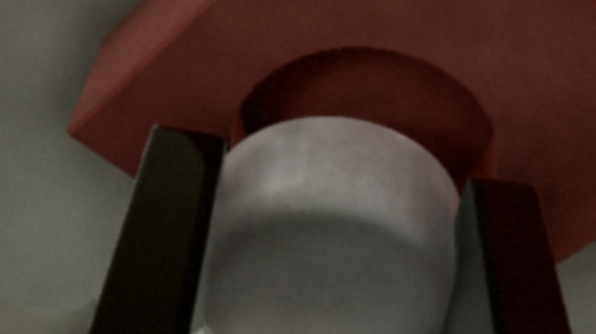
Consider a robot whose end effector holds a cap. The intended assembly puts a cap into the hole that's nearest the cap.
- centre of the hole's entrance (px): (364, 158)
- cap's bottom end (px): (334, 217)
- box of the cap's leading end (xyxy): [207, 116, 461, 303]
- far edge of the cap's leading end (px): (326, 302)
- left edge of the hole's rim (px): (229, 144)
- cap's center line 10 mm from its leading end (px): (327, 283)
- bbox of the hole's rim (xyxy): [230, 47, 497, 252]
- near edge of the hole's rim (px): (376, 47)
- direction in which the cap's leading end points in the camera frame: [0.01, -0.70, 0.72]
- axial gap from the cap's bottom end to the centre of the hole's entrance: 5.2 mm
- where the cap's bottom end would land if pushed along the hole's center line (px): (338, 185)

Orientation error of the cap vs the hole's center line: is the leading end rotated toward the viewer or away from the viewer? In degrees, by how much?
0 degrees

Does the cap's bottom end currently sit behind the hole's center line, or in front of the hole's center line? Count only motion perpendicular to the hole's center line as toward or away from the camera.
behind

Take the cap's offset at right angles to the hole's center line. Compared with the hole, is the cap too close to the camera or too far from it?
Too far
